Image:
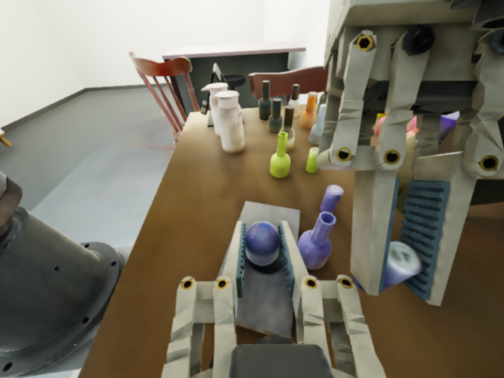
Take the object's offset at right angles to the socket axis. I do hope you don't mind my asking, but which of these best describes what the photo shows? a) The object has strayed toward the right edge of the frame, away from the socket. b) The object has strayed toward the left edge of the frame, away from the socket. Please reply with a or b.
b
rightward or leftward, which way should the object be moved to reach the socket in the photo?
rightward
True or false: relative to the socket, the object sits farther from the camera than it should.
True
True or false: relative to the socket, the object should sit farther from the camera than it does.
False
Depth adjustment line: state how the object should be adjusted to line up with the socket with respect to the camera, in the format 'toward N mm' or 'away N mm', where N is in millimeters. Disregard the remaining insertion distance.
toward 3.1 mm
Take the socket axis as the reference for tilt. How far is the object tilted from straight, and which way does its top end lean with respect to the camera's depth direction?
4 degrees, top end toward the camera
